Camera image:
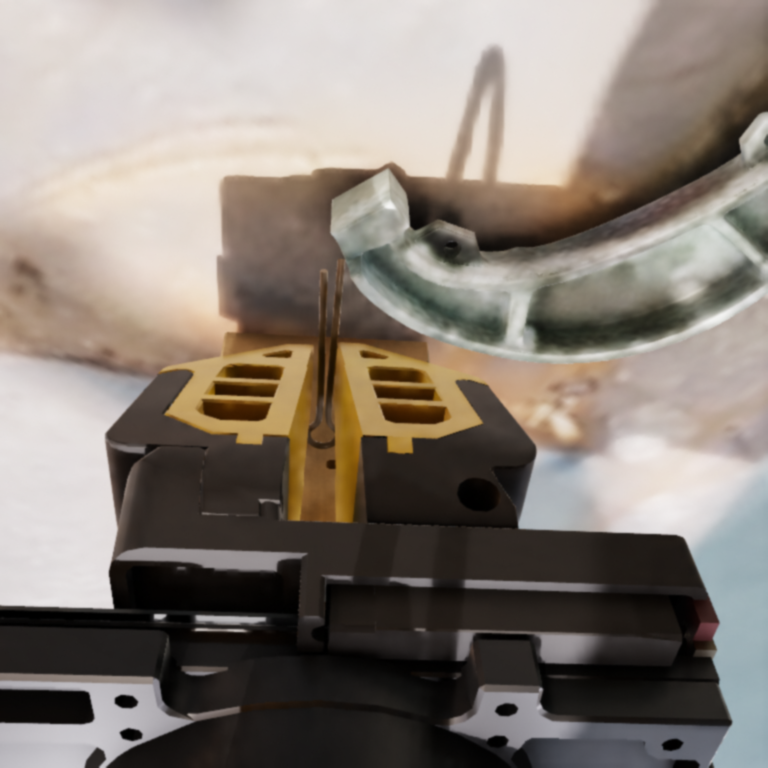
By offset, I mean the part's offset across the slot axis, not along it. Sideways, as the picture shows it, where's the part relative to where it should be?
Too far left
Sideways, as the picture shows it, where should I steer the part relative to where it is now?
Further right
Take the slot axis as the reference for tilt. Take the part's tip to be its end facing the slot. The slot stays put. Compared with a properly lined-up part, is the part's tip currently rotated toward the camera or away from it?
The tip is rotated 2° toward the camera.
